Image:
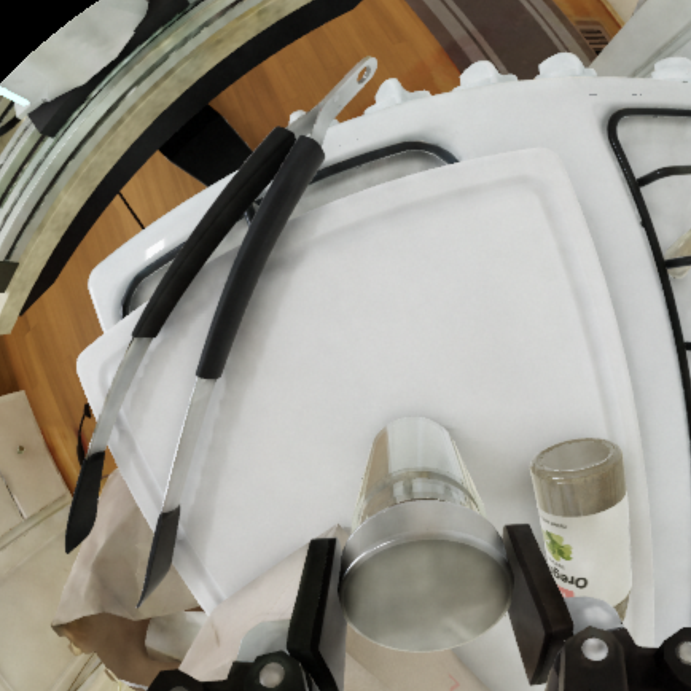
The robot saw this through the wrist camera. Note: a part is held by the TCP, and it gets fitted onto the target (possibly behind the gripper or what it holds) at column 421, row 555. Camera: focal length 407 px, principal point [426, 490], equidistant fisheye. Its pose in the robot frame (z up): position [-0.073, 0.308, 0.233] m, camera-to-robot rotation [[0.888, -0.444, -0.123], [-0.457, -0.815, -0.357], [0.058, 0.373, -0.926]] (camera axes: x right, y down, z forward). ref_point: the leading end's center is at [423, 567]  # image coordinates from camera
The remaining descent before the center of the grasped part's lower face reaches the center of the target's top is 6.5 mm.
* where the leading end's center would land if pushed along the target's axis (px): [422, 555]
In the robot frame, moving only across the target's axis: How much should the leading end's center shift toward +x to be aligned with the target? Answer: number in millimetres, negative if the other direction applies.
-0.1
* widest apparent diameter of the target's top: 136 px
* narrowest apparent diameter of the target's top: 116 px
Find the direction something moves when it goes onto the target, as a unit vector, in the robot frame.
[0.00, 0.00, -1.00]
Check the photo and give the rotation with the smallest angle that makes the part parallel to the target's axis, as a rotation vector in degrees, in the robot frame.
[-10, 4, 0]
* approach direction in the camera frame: [-0.06, -0.37, 0.93]
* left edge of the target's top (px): [353, 560]
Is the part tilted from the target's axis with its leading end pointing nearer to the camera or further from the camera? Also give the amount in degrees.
10.6° nearer
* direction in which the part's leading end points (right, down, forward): [-0.07, -0.54, 0.84]
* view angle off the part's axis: 43.6°
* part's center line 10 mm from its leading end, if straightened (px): [426, 589]
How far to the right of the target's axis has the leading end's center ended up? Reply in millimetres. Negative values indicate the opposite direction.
0.2
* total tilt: 10.6°
